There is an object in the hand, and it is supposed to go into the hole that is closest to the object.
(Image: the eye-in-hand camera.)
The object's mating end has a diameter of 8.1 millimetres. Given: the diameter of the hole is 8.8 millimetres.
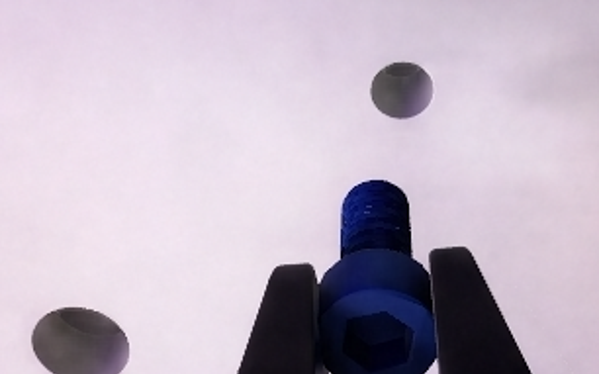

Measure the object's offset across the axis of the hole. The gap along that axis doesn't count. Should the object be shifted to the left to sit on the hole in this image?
No

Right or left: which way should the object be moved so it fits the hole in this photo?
right

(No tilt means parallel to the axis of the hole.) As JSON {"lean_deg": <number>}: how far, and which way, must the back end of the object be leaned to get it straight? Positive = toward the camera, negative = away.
{"lean_deg": -4}

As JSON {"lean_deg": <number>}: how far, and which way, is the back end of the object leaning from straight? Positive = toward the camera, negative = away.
{"lean_deg": 4}

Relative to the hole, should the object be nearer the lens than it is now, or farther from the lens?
Farther

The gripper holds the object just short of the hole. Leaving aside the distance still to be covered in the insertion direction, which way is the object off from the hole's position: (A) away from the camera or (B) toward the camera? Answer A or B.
B
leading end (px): [375, 207]
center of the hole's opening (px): [402, 91]
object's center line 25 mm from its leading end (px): [377, 323]
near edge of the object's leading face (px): [374, 176]
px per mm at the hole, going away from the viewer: 6.2
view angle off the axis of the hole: 27°
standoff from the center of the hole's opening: 35.7 mm
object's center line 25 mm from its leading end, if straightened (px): [375, 337]
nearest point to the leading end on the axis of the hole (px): [407, 224]
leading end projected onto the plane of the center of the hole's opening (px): [375, 76]
